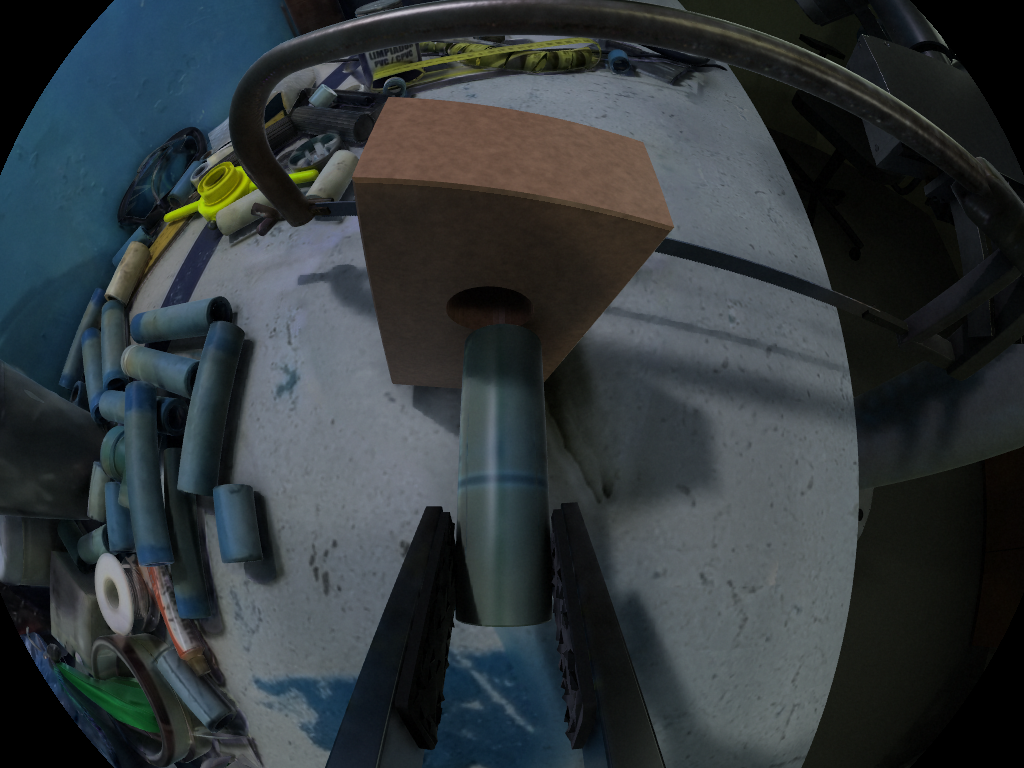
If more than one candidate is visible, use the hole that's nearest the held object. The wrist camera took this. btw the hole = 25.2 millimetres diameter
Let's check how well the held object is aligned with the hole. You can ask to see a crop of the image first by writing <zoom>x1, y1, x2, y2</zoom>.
<zoom>230, 160, 730, 660</zoom>
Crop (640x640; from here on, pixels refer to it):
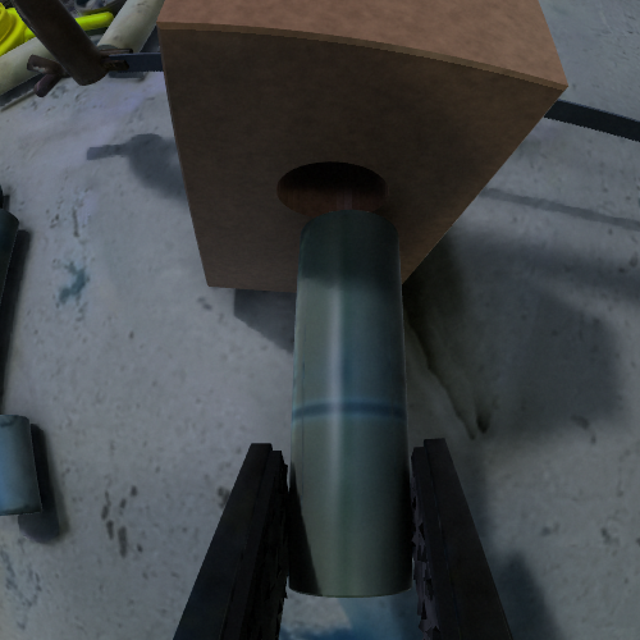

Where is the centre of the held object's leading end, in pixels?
(349, 237)

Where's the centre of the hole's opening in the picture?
(332, 193)

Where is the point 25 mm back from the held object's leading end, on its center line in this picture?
(349, 332)

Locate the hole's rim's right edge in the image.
(388, 194)

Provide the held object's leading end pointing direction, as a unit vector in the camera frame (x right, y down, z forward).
[-0.01, -0.89, 0.46]

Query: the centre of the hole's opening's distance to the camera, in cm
11.0 cm

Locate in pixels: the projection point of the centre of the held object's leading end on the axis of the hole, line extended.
(332, 210)

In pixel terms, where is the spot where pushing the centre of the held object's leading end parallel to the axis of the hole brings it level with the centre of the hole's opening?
(349, 221)

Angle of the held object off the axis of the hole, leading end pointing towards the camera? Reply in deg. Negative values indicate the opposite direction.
-8

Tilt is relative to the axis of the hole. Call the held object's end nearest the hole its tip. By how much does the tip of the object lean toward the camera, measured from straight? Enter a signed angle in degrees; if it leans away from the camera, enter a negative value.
-8°

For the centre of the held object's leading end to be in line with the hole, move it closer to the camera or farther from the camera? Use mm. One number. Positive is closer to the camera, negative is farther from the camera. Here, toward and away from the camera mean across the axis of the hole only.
14

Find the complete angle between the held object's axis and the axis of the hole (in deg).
8
